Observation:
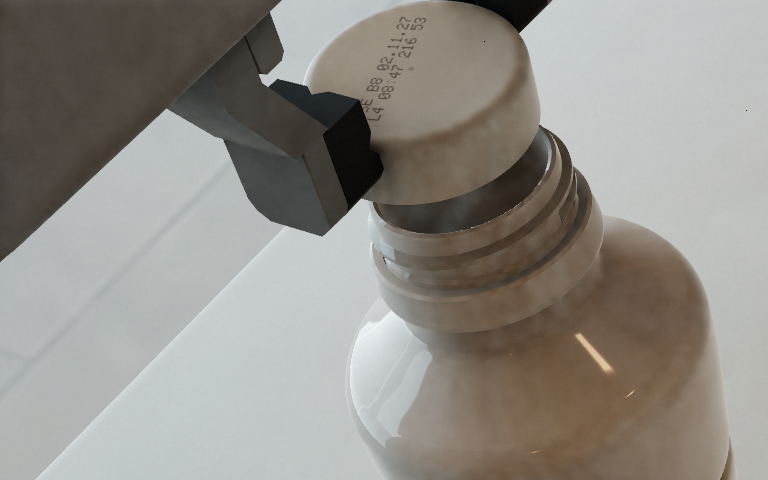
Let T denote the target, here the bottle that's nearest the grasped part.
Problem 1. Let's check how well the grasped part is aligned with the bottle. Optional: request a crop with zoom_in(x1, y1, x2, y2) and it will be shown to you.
zoom_in(280, 30, 640, 390)
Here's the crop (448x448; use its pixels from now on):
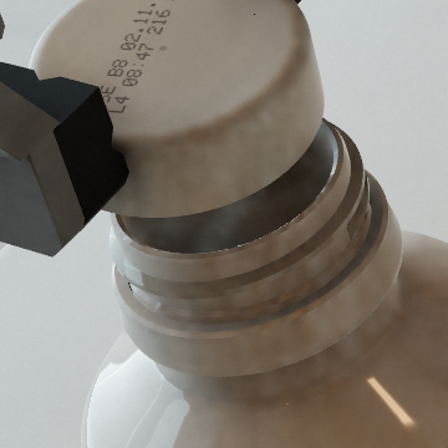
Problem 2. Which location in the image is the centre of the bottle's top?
[225, 177]
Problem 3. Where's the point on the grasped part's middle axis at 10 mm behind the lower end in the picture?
[169, 64]
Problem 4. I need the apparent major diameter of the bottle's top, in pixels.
250 px
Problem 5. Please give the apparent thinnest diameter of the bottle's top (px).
143 px
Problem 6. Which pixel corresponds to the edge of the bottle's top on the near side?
[251, 247]
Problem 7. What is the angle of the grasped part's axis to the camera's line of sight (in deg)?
50°
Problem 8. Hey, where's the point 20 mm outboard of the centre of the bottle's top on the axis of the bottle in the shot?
[181, 59]
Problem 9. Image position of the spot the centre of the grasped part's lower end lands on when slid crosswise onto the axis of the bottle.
[212, 142]
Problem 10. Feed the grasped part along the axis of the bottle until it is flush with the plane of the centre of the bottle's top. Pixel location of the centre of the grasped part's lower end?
[196, 156]
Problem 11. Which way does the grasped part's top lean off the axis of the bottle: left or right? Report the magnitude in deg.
right, 5°
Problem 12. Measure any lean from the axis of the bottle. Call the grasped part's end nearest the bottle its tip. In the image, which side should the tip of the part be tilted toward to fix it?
Right
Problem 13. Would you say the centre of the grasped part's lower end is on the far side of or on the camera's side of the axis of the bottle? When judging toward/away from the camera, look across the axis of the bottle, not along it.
far side
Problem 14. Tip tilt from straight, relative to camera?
7° away from the camera.
